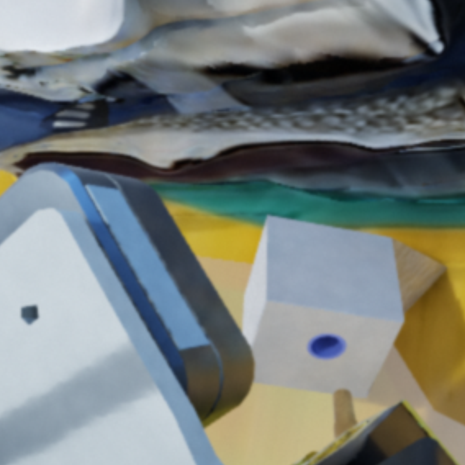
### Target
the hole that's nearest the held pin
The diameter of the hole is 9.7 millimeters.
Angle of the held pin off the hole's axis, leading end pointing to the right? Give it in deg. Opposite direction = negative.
-2

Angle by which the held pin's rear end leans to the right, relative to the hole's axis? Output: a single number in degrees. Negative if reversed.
2

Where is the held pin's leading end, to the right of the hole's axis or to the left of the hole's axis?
Right

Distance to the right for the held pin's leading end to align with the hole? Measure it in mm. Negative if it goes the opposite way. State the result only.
-3.7

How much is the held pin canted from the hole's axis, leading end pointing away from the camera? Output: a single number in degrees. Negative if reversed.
14

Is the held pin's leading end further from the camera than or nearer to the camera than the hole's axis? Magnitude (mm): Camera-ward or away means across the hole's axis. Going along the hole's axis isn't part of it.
Nearer, 2.2 mm

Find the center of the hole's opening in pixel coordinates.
(326,346)

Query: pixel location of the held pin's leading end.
(341,394)

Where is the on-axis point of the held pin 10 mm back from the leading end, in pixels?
(344,416)

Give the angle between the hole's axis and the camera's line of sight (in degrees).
49°

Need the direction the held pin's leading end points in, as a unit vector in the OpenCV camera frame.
[0.04, -0.45, 0.89]

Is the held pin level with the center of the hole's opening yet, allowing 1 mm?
No

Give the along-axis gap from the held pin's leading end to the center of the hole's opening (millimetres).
20.8 mm

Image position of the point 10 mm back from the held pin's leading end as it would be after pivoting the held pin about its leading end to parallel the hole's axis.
(343,423)

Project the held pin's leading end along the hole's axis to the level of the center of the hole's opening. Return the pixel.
(338,341)
